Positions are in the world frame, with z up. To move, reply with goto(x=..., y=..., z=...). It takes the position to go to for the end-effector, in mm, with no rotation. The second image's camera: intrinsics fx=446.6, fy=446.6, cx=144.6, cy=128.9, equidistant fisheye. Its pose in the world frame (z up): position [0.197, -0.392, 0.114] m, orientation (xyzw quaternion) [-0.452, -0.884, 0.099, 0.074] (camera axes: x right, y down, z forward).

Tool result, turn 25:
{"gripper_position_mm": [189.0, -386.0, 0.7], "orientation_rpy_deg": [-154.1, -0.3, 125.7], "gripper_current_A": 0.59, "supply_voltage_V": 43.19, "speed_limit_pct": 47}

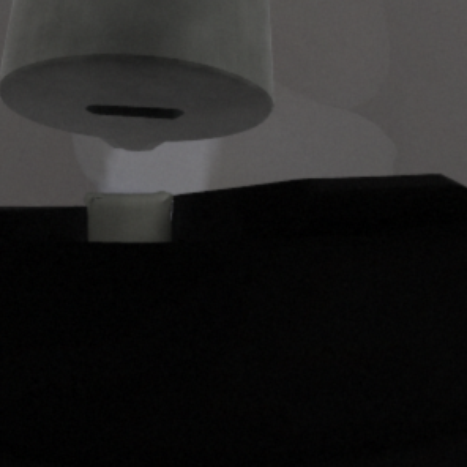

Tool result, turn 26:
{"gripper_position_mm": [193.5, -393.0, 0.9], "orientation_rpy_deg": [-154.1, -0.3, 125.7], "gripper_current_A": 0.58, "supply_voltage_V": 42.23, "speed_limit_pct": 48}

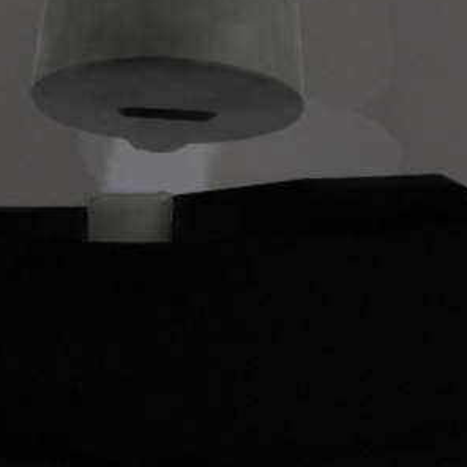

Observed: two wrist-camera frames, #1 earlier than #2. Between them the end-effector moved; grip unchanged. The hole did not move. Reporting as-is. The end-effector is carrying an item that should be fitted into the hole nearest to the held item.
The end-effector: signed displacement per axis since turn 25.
[4.5, -7.0, 0.2]
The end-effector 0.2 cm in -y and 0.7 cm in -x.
goto(x=186.5, y=-395.0, z=0.9)
